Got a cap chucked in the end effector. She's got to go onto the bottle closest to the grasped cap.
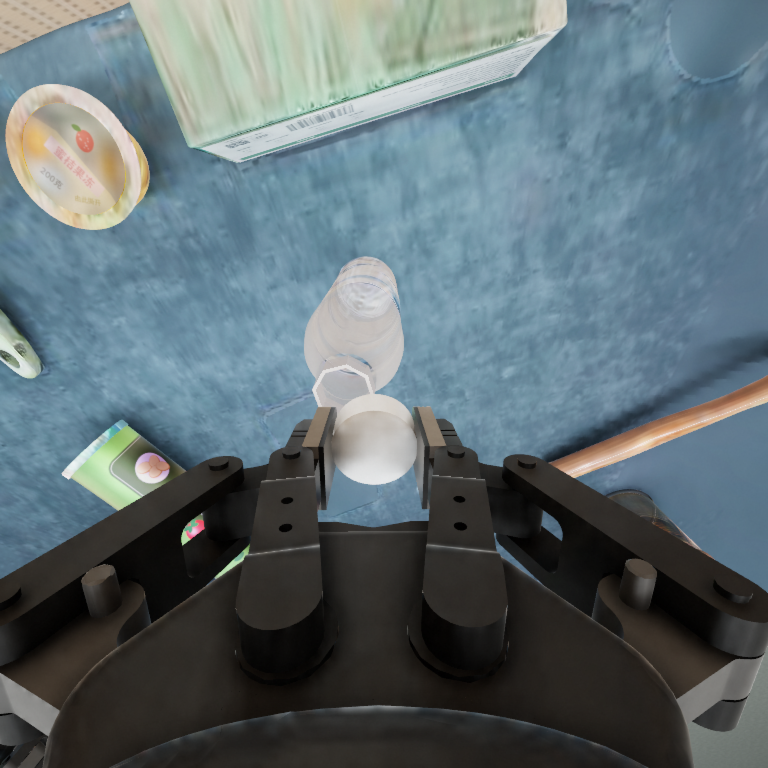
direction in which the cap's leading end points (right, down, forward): [-0.02, -0.40, 0.91]

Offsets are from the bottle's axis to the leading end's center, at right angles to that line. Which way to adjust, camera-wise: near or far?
Near.

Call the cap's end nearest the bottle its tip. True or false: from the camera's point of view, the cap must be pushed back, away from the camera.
False
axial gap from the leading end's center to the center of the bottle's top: 14.1 mm

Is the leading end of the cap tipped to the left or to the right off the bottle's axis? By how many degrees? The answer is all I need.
1° left
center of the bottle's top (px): (343, 393)
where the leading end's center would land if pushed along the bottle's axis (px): (375, 412)
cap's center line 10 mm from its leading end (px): (374, 444)
